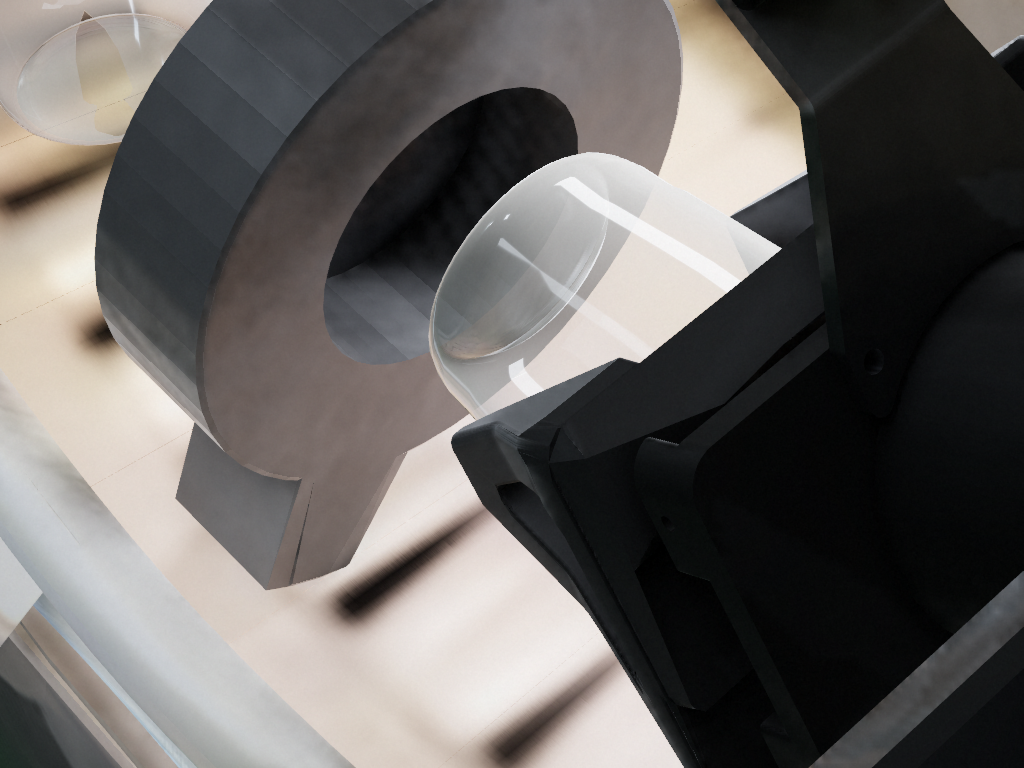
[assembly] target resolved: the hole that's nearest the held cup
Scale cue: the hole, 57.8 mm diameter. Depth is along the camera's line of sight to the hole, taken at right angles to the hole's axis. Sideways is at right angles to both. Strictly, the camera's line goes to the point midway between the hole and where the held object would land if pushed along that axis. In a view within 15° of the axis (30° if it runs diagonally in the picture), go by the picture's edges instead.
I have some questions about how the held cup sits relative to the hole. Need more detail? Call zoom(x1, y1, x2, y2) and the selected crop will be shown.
zoom(180, 0, 760, 580)
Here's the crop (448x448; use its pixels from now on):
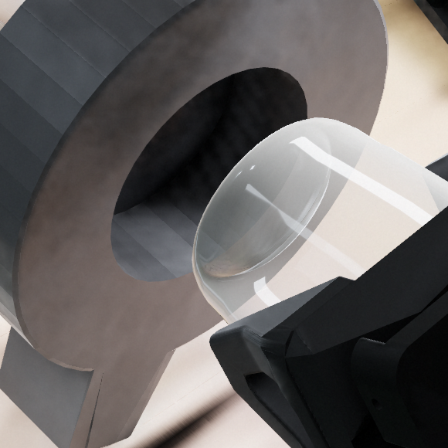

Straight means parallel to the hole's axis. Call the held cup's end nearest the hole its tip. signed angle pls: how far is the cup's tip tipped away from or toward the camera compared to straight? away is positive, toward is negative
-2.2°

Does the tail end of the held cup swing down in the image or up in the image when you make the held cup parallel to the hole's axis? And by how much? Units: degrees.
Down, 1.1 degrees

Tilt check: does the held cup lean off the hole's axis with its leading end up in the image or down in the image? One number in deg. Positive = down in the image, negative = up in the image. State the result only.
1.1

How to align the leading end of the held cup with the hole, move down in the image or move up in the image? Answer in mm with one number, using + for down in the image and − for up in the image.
4

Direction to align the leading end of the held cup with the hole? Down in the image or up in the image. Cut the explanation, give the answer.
Down
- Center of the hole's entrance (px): [211, 177]
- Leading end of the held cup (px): [264, 202]
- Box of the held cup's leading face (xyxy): [187, 114, 338, 286]
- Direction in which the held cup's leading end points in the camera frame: [-0.68, -0.58, 0.44]
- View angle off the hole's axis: 58.7 degrees
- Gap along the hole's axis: 15 mm
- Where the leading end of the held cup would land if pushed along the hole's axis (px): [221, 164]
